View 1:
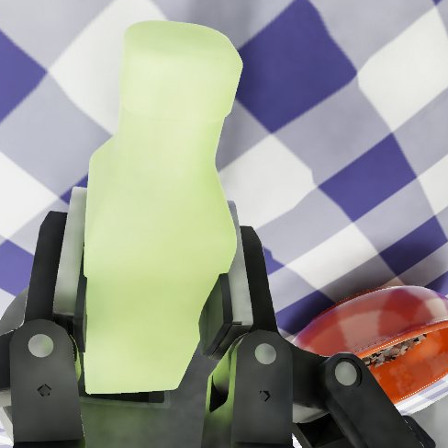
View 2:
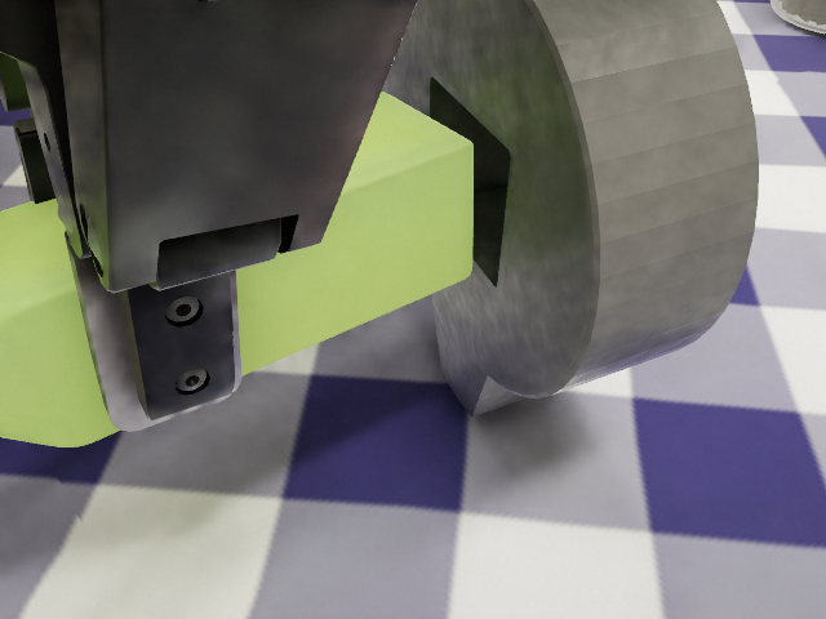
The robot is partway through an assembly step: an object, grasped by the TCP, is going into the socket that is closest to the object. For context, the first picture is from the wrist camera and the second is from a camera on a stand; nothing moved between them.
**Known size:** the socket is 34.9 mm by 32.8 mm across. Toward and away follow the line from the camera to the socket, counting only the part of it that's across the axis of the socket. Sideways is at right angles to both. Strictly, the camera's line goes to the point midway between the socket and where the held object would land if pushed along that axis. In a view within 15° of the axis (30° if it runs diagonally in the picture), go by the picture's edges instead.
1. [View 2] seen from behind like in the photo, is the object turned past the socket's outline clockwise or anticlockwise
anticlockwise
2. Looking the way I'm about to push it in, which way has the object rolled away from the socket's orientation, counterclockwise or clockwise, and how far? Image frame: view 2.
Counterclockwise, 5°.
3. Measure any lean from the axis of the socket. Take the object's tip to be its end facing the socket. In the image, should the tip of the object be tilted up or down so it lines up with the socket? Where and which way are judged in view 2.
down
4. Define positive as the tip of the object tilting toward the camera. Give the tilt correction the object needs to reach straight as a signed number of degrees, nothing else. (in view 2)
7
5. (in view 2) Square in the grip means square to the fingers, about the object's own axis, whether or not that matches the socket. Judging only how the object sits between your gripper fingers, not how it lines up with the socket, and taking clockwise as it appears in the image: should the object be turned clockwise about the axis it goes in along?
Yes
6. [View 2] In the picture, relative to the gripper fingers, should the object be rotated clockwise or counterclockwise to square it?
It should be rotated clockwise.
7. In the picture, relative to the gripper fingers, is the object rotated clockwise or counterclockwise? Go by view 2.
It's rotated counterclockwise.
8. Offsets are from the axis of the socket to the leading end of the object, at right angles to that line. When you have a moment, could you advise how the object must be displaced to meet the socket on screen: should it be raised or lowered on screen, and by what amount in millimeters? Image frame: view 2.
Lowered, 2 mm
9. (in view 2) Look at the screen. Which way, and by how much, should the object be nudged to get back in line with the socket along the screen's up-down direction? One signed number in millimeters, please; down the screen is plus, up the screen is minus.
+2 mm
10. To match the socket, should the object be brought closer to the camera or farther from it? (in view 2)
Closer
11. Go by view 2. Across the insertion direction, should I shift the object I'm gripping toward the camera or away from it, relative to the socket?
I should shift it toward the camera.
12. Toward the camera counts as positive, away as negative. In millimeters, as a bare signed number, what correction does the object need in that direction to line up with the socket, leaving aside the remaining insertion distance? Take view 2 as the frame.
1
